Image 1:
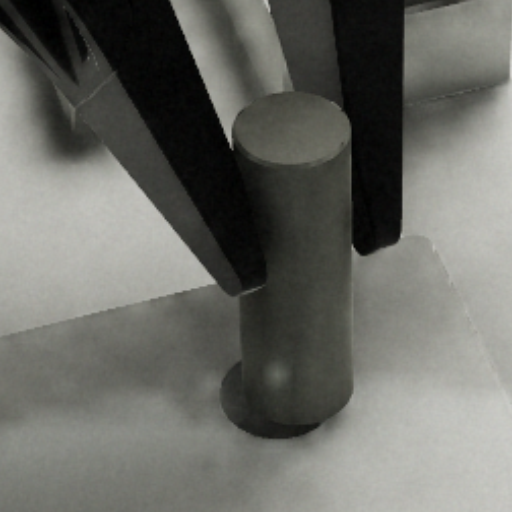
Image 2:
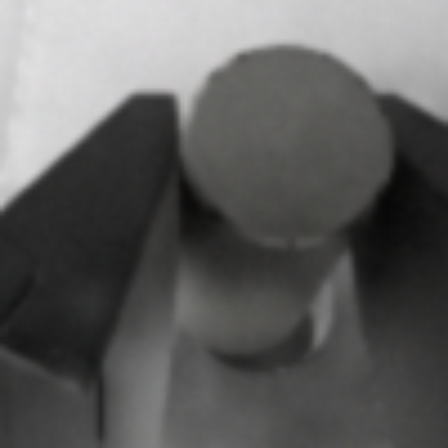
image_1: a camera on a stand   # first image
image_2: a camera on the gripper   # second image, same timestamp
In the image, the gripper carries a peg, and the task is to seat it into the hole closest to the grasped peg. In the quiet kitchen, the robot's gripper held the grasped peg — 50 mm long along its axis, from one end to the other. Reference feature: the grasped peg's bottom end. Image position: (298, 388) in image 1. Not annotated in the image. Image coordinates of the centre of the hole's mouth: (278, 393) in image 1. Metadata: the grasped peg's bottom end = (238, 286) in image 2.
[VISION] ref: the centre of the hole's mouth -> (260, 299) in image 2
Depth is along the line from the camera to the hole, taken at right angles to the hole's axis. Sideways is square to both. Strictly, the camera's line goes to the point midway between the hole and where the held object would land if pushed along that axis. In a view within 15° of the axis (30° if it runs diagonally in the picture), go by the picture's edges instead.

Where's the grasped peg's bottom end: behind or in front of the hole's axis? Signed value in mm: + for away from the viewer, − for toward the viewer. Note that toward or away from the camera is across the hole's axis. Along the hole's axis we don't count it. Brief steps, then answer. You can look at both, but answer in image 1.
Image 1: leading end at (298, 388), hole at (278, 393)
Image 2: leading end at (238, 286), hole at (260, 299)
Let g be the gap along the axis, d the offset away from image 1's camera, and s the offset to the right in image 1
s ≈ 2.9 mm
In image 1 it looks 0.8 mm out along the axis: 0.65 g + 0.76 d = 0.8
In image 2 it looks 0.6 mm out along the axis: 0.3 g - 0.95 d + 0.02 s = 0.6
Solving: g = 1.4 mm, d = -0.1 mm
Answer: -0.1
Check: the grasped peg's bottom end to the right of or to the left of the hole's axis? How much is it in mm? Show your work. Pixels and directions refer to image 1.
Leading end at (298, 388), hole at (278, 393)
Gap along the axis ≈ 1.3 mm
Pushed straight in, it lands at (298, 394)
Its miss has a component of 20.1 px to the right
Scale that way ≈ 6.9 px/mm
Offset = 20.1 / 6.9 = 2.9 mm
Answer: right, 2.9 mm
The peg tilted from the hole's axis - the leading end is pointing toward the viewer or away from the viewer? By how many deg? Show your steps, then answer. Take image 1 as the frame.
If it were straight, the peg would be seen about 41° from end-on
It's seen about 45° from end-on
Its top leans 45 - 41 = 4° away from the viewer, so its leading end points toward the viewer
Answer: toward, 4 degrees
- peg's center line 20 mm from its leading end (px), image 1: (295, 287)
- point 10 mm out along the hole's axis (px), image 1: (277, 348)
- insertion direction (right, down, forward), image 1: [-0.02, 0.66, 0.75]
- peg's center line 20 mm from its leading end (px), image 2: (254, 241)
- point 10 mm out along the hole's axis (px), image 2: (271, 273)
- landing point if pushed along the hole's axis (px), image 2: (237, 289)
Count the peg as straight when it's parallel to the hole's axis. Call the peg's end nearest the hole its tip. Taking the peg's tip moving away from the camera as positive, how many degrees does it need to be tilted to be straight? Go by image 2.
-5°
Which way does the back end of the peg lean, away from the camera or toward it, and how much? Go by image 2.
Toward the camera, 5 degrees.
